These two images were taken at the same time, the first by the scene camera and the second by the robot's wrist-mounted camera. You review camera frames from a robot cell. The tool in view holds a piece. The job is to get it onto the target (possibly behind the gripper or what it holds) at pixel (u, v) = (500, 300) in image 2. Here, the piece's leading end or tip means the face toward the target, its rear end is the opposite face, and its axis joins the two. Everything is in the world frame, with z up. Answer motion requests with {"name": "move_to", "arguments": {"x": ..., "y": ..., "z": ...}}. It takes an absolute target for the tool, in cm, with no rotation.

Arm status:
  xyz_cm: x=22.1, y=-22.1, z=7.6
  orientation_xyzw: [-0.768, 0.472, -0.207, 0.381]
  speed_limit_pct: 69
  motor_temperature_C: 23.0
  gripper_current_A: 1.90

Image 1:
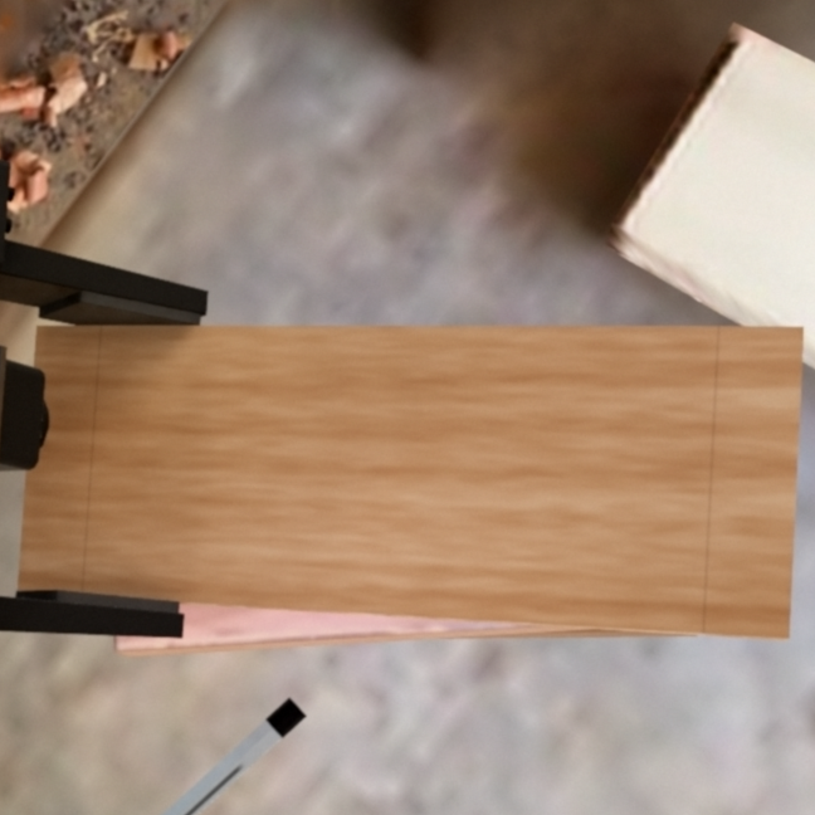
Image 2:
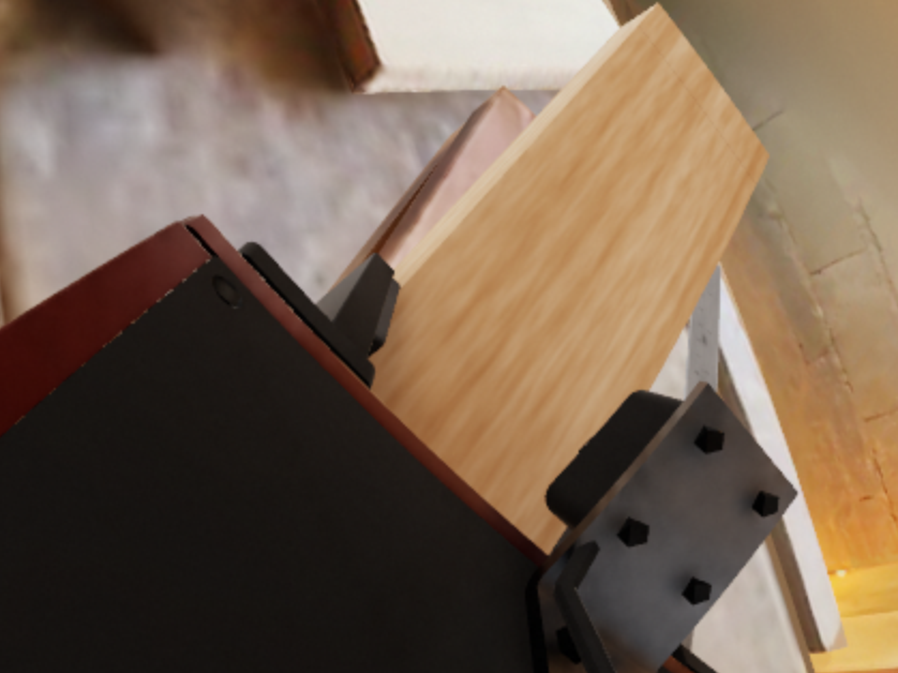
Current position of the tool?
x=22.1, y=-22.1, z=7.6

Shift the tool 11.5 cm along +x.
{"name": "move_to", "arguments": {"x": 33.6, "y": -22.1, "z": 7.6}}

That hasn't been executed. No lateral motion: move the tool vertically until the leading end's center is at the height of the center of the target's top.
{"name": "move_to", "arguments": {"x": 22.1, "y": -22.1, "z": 4.7}}

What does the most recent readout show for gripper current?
1.90 A
